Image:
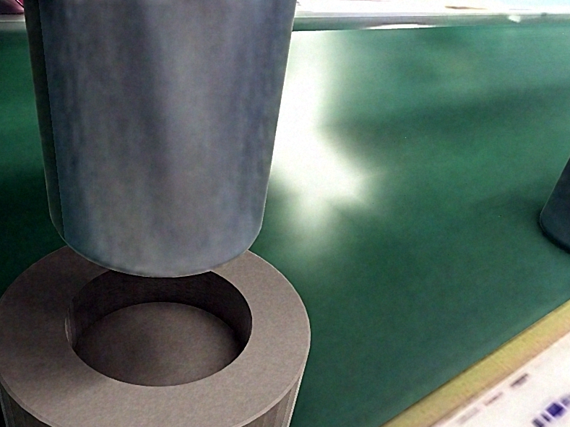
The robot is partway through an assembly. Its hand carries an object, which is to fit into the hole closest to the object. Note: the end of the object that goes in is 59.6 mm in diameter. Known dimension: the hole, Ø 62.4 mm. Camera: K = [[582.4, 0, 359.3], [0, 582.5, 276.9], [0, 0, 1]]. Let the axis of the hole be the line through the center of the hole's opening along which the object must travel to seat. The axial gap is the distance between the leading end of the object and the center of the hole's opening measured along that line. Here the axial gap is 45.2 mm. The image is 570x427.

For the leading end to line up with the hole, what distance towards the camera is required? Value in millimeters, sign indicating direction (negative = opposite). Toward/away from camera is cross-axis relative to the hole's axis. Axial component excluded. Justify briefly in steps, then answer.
Leading end at (161, 216), hole at (163, 316)
Gap along the axis ≈ 45.2 mm
Pushed straight in, it lands at (158, 322)
Its miss has a component of 5.6 px closer to the camera
Scale that way ≈ 2.01 px/mm
Offset = 5.6 / 2.01 = 2.8 mm
Final answer: -2.8
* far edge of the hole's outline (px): (165, 260)
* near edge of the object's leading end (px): (159, 281)
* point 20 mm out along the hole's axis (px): (165, 274)
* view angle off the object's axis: 54°
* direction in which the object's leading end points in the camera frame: [-0.23, 0.75, 0.62]
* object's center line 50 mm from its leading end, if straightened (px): (167, 52)
